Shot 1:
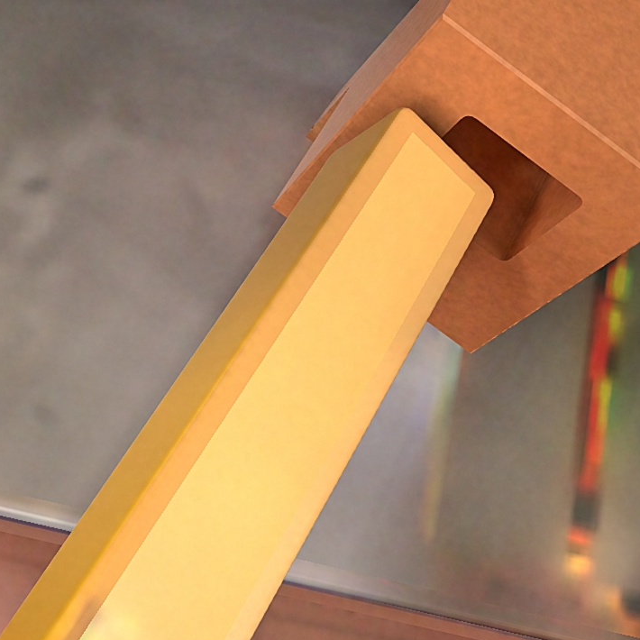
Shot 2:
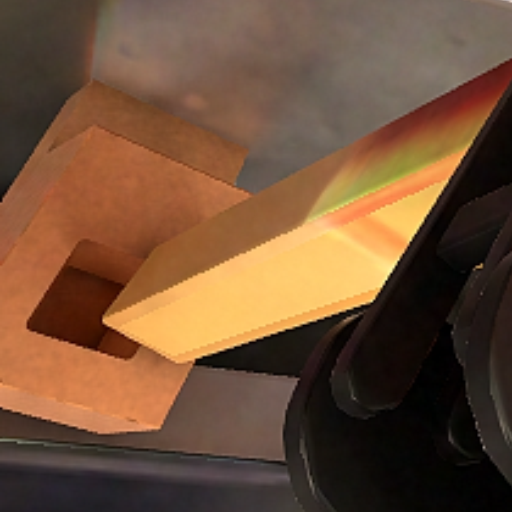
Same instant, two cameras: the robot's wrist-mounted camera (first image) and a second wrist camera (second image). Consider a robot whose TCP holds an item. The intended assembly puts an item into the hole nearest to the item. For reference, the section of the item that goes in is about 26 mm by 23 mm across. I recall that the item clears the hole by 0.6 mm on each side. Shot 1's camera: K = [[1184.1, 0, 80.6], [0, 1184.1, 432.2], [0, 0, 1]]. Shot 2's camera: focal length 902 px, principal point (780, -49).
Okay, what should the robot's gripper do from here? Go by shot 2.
Tilt the item's back end 4° toward the bottom of the picture and 3° toward the viewer, pivoting on its leading end. Turn it 9° anticlockwise, as seen from its back end. Move the item 5.9 mm toward the top of the picture and 12.7 mm toward the viewer. Then push it straight in.
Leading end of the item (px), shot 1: (413, 168)
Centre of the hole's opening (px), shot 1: (486, 191)
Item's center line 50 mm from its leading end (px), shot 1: (292, 366)
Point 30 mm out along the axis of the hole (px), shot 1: (428, 301)
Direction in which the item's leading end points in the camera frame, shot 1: [0.53, -0.77, 0.37]
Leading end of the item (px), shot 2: (167, 305)
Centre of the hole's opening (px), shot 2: (106, 299)
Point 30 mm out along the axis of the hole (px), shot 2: (150, 286)
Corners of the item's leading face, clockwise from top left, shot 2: (156, 245), (231, 289), (179, 366), (97, 322)
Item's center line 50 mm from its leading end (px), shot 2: (258, 266)
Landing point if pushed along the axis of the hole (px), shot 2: (162, 306)
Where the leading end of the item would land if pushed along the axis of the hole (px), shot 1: (421, 156)
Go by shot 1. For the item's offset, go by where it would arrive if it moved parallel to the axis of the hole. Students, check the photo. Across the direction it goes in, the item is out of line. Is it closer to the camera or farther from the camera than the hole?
Closer
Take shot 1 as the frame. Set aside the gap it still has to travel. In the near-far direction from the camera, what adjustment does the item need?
Move it farther from the camera.
